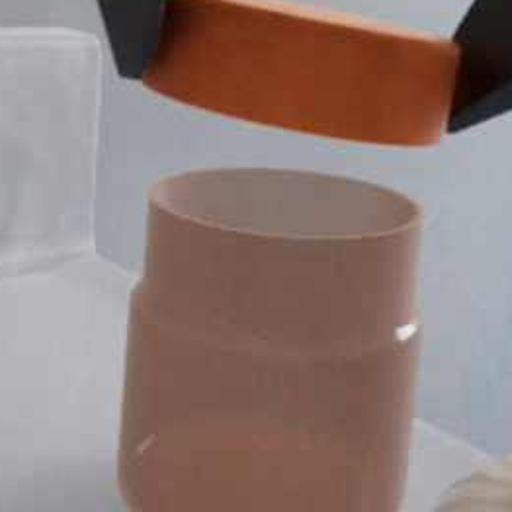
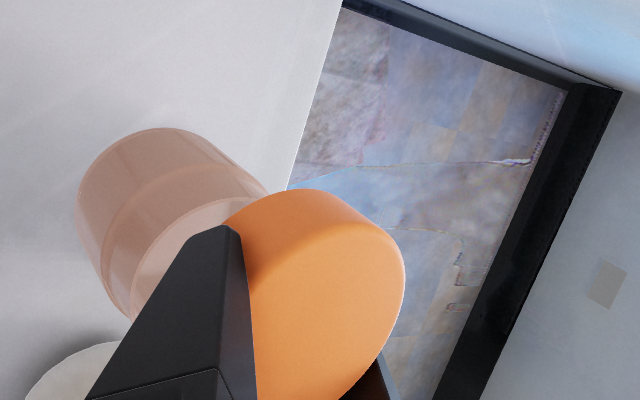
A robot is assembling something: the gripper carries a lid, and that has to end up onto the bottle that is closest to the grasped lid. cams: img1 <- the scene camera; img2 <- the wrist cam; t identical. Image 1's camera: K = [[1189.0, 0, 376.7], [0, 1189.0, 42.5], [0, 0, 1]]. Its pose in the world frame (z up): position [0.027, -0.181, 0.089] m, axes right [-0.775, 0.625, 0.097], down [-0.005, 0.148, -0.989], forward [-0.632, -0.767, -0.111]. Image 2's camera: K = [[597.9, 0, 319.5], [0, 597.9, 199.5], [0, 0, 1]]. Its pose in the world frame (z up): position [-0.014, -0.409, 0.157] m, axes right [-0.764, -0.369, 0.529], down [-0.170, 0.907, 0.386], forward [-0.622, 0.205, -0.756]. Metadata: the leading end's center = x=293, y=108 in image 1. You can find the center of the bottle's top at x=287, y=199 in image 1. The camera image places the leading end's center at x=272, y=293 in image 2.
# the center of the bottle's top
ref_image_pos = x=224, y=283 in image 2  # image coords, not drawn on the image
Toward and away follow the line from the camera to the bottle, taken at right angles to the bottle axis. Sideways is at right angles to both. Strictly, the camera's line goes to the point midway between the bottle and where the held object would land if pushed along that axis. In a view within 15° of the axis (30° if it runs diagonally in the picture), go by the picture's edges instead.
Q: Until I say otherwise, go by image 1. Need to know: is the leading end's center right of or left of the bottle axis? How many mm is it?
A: Left, 0.5 mm

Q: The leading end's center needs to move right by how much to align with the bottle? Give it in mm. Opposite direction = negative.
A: 0.5

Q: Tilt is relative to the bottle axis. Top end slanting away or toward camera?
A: away

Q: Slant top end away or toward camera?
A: toward

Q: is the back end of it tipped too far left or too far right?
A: right

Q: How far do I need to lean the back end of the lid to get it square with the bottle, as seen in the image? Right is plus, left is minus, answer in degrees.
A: -6.3°

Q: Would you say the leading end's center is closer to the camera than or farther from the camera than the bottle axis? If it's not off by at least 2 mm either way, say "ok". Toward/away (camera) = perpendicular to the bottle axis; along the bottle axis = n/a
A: Farther

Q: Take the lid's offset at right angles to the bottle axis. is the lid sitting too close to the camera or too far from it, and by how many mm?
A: too far from the camera, 7.3 mm
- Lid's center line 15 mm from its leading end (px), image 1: x=309, y=27
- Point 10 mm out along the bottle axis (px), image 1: x=292, y=143
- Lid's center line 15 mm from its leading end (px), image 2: x=309, y=329
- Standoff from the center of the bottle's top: 15.1 mm
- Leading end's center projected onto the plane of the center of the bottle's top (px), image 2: x=245, y=264
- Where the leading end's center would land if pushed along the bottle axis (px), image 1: x=286, y=189
